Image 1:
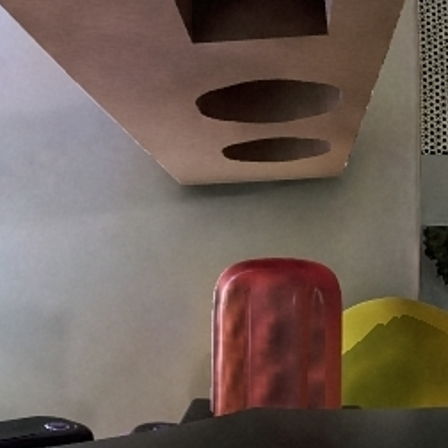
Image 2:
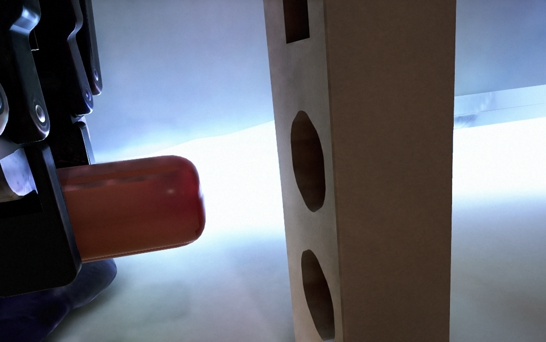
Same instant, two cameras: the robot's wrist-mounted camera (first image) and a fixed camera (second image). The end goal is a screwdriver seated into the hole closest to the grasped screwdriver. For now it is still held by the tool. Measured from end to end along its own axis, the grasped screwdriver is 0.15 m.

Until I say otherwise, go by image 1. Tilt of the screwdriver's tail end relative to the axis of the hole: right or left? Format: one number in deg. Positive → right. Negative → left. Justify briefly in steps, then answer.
Leading end at (278, 258)
30 mm back along its center line: (277, 389)
If it were straight, that would be at (285, 389)
The difference has a component of 8.2 px left
At about 4.56 px/mm, that's 8.2 / 4.56 = 1.8 mm
Its tail end leans asin(1.8 / 30) = 3° that way, so its leading end points right
So: -3
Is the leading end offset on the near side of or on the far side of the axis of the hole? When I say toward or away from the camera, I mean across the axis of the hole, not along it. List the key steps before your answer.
Image 1: leading end at (278, 258), hole at (269, 103)
Image 2: leading end at (204, 196), hole at (306, 162)
Let g be the gap along the axis, d the offset away from image 1's camera, and s the offset to the right in image 1
s ≈ 0.0 mm
In image 1 it looks 34.7 mm out along the axis: 0.96 g + 0.29 d = 34.7
In image 2 it looks 5.8 mm across the axis (down is positive): 0.96 d + 0.28 s = 5.8
Solving: g = 34.3 mm, d = 6.0 mm
So: far side
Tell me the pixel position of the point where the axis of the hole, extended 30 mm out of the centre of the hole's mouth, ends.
(277, 236)
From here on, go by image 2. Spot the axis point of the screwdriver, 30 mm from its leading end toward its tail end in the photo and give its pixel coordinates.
(106, 211)
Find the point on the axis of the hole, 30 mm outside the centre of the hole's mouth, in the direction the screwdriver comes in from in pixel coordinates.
(216, 176)
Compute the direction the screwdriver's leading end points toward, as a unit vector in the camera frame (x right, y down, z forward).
[0.98, -0.14, 0.16]
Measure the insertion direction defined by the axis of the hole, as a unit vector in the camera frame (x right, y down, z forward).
[0.96, -0.15, 0.22]
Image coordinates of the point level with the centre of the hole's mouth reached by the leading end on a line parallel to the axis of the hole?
(307, 179)
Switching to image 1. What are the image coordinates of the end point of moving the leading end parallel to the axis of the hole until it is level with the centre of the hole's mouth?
(270, 111)
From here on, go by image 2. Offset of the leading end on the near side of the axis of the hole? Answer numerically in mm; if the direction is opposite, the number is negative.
-1.8
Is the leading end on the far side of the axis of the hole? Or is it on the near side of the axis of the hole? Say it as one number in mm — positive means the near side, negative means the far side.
-1.8
